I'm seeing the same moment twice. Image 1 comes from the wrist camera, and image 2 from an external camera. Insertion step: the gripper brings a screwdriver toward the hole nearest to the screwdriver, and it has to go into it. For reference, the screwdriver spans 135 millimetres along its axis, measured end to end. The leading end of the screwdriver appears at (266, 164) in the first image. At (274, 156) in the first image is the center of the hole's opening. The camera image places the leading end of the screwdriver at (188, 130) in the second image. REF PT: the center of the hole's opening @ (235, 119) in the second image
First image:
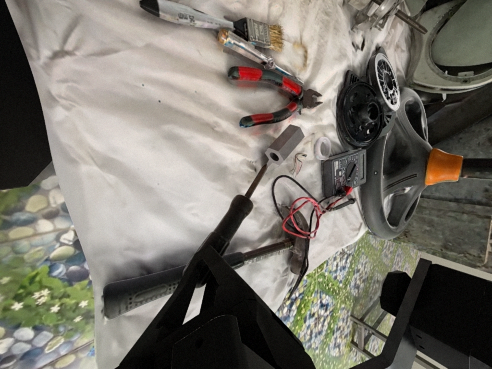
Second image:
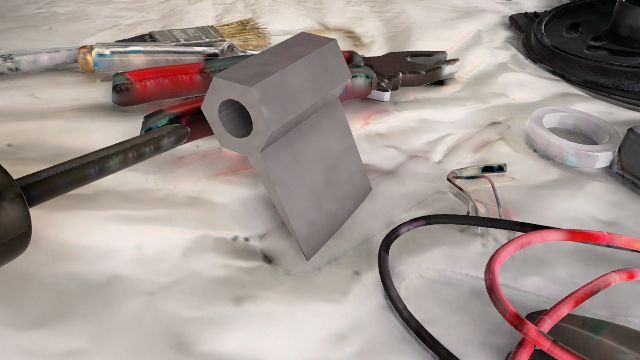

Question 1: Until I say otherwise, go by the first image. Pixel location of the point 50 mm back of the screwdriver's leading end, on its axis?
(244, 199)
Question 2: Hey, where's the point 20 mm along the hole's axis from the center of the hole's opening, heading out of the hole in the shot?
(263, 168)
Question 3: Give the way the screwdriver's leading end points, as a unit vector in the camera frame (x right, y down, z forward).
[0.48, -0.72, 0.49]
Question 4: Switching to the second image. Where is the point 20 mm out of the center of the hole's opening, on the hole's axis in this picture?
(184, 149)
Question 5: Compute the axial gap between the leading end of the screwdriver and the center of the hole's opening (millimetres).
16 mm
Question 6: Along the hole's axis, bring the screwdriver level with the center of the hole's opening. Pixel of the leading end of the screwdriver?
(228, 106)
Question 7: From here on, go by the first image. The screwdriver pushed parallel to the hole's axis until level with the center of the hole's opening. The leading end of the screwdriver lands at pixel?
(275, 155)
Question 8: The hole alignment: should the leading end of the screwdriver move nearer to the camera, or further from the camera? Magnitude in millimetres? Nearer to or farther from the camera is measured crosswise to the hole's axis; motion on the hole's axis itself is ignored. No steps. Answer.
Further, 4 mm
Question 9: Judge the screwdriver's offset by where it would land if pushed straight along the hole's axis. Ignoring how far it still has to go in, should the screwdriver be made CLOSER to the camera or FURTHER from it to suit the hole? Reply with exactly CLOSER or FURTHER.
FURTHER
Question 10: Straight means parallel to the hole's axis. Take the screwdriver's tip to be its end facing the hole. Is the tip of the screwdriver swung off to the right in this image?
No.
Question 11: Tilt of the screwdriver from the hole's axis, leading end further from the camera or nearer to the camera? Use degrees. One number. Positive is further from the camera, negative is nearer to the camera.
+7.8
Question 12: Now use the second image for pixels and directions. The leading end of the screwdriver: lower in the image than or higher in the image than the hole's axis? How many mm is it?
Higher, 4 mm
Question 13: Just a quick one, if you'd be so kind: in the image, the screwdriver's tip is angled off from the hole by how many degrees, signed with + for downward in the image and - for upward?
+6.4°
